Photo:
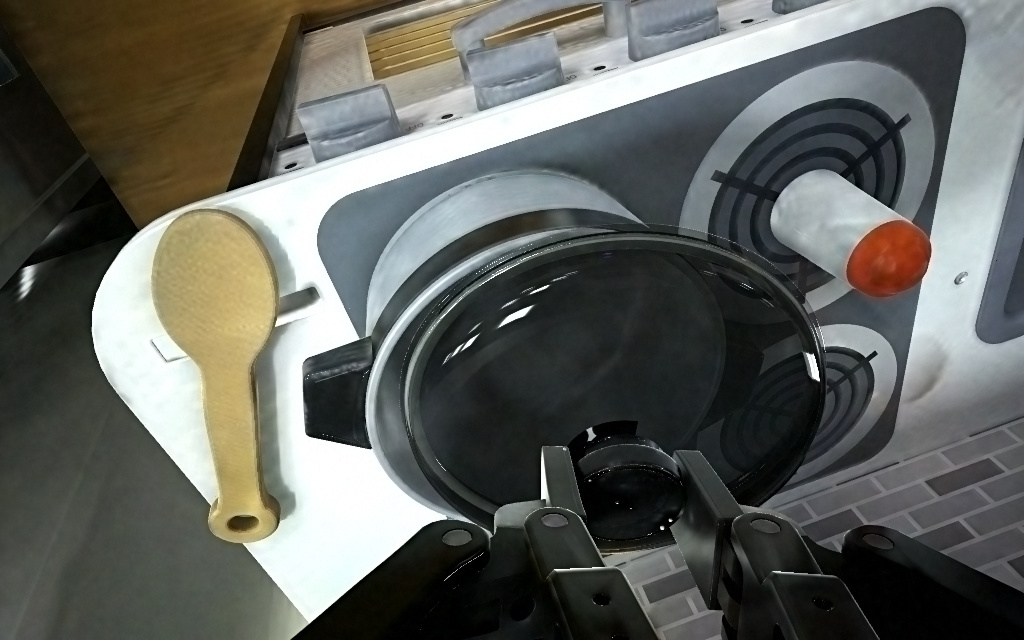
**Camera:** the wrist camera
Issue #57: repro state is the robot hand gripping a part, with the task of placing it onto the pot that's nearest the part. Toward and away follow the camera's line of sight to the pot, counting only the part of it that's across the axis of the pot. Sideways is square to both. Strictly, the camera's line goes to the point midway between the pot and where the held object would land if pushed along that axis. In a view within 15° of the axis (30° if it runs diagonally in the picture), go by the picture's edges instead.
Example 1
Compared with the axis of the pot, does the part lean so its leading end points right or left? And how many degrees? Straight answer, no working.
13° right

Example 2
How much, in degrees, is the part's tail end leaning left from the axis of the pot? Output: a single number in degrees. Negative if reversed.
+13

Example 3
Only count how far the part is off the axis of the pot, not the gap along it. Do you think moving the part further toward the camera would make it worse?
Yes

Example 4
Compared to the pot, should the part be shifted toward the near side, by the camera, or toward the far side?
Toward the far side, 13.6 mm.
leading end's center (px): (608, 404)
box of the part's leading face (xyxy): [400, 221, 821, 526]
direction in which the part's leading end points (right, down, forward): [-0.01, -0.60, 0.80]
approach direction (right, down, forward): [-0.23, -0.54, 0.81]
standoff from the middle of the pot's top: 24.6 mm
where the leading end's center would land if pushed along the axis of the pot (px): (580, 354)
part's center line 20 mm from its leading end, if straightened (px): (634, 452)
